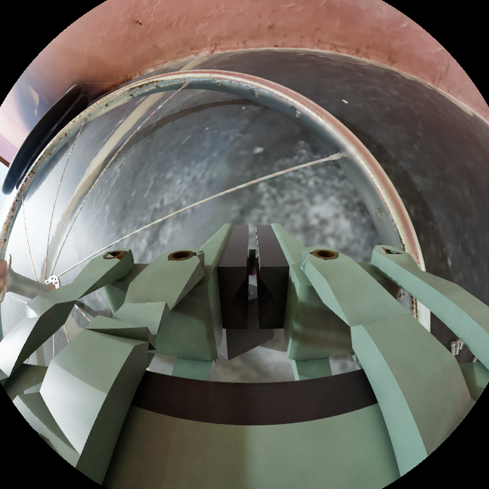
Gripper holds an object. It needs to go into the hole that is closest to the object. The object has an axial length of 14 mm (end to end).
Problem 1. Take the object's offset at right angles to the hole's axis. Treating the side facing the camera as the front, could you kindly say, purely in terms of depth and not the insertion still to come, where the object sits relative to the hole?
Behind it
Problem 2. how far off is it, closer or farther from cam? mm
farther, 7 mm
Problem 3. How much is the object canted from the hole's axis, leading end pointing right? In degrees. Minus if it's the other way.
-1.0
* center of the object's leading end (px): x=252, y=275
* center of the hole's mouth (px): x=246, y=293
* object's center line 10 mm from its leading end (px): x=252, y=256
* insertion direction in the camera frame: [0.02, 1.00, 0.09]
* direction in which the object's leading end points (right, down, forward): [0.00, 1.00, -0.02]
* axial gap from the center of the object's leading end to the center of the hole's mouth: 8 mm
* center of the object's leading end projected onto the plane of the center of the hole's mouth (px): x=252, y=288
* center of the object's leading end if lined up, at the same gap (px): x=245, y=278
